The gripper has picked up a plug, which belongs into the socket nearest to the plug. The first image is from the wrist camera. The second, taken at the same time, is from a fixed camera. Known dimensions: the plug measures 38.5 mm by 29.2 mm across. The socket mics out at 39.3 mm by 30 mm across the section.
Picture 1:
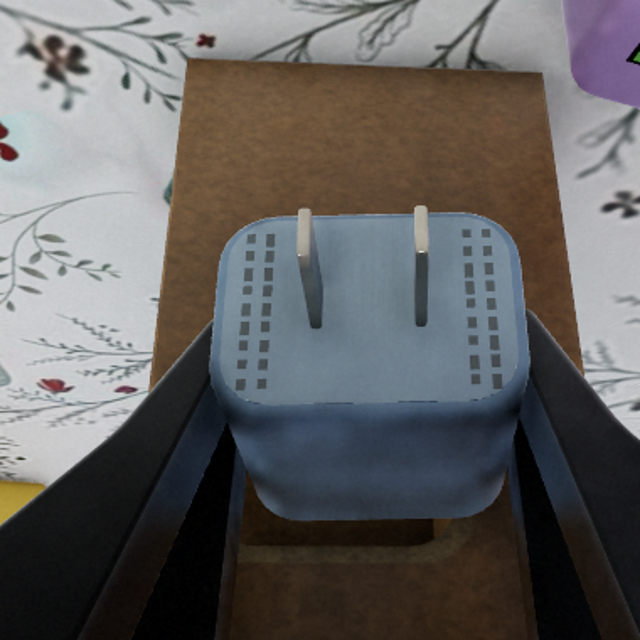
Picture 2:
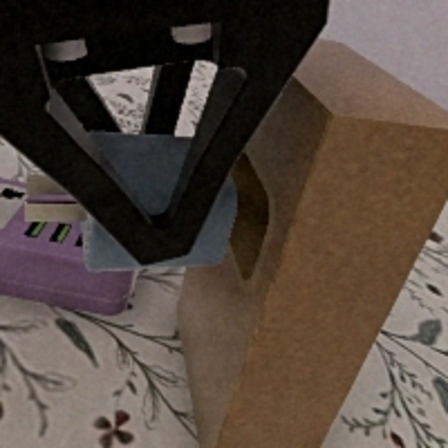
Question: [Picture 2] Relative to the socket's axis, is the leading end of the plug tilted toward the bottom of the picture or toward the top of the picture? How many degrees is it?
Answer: Up, 3°
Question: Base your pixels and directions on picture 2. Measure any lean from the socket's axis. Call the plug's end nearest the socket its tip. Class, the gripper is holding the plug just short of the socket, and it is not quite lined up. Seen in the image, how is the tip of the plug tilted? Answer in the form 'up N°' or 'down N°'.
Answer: up 3°
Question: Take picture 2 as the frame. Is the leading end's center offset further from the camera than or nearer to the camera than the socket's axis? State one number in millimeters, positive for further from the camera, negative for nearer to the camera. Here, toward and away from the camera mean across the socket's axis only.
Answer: 6
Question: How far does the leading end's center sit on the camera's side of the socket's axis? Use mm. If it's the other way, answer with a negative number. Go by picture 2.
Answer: -6
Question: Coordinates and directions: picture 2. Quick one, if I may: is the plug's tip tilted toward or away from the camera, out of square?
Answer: Away
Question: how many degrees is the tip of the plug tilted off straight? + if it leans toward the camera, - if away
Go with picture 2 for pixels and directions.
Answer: -5°
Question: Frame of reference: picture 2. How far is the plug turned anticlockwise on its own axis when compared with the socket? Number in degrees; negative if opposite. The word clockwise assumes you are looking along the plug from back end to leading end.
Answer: -1
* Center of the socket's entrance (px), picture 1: (333, 457)
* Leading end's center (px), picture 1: (378, 433)
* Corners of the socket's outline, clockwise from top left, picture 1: (219, 374), (447, 377), (457, 546), (206, 546)
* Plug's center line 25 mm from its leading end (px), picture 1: (372, 359)
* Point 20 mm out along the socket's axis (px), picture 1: (336, 404)
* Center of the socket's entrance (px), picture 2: (242, 209)
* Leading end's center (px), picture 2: (213, 198)
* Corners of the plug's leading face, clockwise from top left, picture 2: (205, 129), (244, 194), (221, 275), (189, 200)
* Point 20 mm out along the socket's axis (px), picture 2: (178, 206)
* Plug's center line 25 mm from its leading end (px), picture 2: (134, 197)
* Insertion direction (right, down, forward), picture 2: [0.95, 0.08, 0.29]
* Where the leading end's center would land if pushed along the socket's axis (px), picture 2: (236, 199)
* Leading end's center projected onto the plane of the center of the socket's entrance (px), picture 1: (375, 452)
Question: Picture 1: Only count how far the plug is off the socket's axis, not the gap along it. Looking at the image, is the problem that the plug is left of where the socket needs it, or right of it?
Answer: It's right of it.
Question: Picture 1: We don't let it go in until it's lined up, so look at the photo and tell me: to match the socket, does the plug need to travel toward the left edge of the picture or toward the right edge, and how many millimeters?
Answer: Toward the left edge, 7 mm
